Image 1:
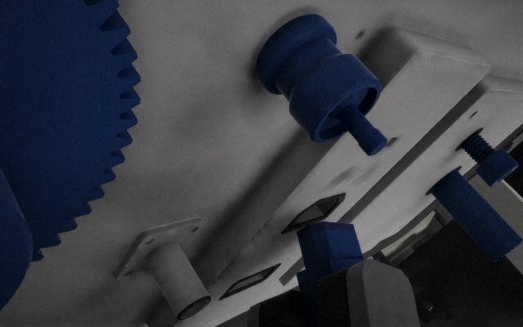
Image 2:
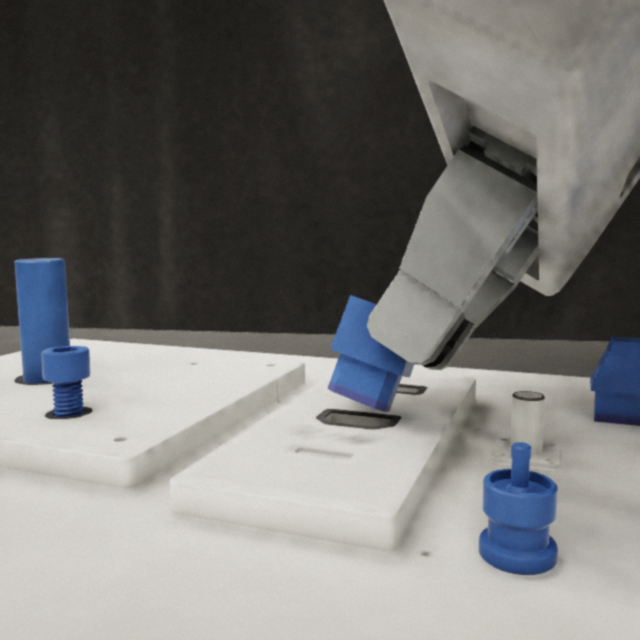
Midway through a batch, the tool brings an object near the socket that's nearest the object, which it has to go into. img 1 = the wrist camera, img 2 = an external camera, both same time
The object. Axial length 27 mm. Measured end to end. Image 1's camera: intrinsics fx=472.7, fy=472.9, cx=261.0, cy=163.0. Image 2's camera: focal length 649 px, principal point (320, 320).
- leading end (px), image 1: (328, 227)
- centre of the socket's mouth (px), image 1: (317, 212)
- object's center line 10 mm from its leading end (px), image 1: (337, 262)
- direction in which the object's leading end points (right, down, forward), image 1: [-0.20, -0.89, 0.42]
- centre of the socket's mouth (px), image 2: (357, 419)
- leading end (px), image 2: (356, 400)
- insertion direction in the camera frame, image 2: [0.00, 0.99, 0.15]
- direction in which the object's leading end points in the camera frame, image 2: [-0.35, 0.94, -0.01]
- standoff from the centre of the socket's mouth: 0.53 cm
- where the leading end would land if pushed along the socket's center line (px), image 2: (356, 418)
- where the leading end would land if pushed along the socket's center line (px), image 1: (316, 213)
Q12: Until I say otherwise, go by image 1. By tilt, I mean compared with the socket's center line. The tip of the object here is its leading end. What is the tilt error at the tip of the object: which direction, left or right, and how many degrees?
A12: Right, 22°
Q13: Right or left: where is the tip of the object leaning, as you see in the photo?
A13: right
